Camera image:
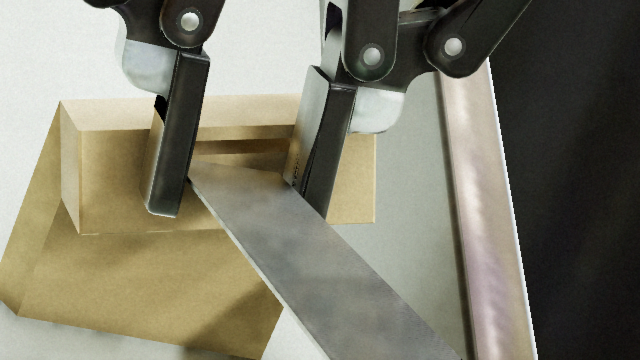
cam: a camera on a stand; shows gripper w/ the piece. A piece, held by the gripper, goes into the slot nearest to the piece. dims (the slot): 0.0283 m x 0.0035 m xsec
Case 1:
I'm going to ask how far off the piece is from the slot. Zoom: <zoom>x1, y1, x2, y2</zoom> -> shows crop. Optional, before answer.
<zoom>110, 70, 390, 350</zoom>
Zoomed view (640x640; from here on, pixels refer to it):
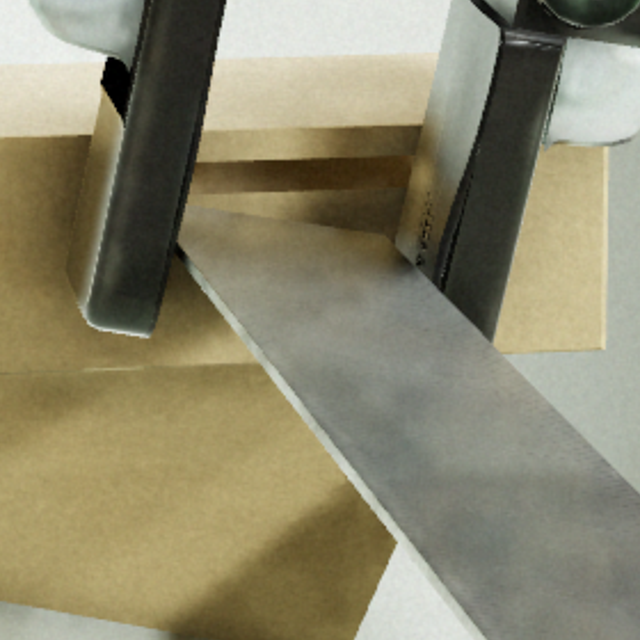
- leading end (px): x=263, y=221
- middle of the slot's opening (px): x=298, y=175
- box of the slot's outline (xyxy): [163, 154, 432, 196]
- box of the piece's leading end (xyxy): [139, 197, 385, 245]
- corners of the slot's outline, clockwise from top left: x=163, y=163, x=432, y=154, x=432, y=187, x=163, y=196
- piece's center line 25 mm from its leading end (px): x=305, y=269
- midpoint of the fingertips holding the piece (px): x=265, y=337
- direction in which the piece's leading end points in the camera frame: [-0.21, -0.19, 0.96]
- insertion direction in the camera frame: [-0.21, -0.21, 0.96]
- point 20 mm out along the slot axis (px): x=333, y=213
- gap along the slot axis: 1.1 mm
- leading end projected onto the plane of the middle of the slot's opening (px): x=261, y=219
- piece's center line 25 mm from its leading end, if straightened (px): x=306, y=272

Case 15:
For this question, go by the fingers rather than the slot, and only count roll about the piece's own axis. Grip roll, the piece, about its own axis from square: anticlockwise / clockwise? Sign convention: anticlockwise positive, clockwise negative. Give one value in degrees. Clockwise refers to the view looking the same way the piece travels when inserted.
1

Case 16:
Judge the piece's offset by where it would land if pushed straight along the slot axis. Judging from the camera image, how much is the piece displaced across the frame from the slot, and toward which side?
3.9 mm toward the left

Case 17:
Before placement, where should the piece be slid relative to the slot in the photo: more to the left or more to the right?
It should be slid more to the right.

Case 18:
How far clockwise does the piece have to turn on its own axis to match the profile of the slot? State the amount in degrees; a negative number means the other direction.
-11

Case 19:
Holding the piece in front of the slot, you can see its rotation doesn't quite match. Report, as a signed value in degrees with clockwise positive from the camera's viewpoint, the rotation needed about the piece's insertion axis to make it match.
-11 degrees

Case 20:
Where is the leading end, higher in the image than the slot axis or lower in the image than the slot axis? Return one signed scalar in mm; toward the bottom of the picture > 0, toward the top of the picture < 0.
4.5

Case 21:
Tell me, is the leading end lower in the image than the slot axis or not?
yes

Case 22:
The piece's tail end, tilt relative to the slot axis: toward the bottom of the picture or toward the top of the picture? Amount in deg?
up, 1 degree
